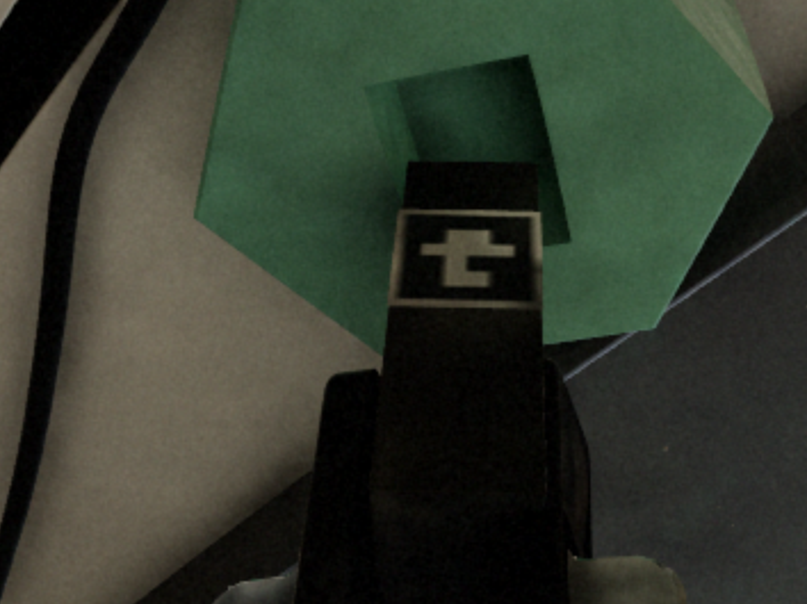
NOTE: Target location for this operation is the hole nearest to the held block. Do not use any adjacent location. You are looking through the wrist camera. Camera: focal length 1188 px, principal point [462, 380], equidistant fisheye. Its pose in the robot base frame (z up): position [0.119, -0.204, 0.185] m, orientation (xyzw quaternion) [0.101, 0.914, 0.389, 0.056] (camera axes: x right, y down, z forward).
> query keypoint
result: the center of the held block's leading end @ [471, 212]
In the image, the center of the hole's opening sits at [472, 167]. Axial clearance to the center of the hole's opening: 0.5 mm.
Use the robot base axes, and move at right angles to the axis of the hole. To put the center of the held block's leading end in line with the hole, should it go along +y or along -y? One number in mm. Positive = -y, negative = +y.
8.1
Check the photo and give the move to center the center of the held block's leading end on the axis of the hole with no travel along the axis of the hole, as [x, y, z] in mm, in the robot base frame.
[-2.0, -8.1, 0.0]
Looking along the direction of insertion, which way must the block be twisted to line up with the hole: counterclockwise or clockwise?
counterclockwise
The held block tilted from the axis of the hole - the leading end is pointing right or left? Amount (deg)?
0 deg
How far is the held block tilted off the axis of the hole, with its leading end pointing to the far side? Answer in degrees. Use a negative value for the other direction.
0
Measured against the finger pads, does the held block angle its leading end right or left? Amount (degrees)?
left, 2 deg
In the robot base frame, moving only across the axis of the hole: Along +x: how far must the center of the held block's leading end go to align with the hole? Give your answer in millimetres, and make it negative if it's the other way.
-2.0
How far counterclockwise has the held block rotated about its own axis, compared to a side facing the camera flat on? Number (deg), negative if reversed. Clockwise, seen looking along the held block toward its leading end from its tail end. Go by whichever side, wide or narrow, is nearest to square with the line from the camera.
1
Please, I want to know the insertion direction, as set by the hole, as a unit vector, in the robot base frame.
[0.00, 0.00, -1.00]
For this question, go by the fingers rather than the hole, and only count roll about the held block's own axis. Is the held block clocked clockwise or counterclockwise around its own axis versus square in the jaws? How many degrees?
clockwise, 14 deg
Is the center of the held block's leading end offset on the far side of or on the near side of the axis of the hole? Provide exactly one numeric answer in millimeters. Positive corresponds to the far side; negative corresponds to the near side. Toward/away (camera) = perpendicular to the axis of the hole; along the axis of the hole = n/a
8.3
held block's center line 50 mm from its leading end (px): [461, 460]
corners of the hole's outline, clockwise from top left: [361, 85], [529, 54], [572, 242], [422, 266]
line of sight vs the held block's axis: 38 deg
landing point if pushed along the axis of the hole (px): [471, 210]
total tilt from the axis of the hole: 0 deg
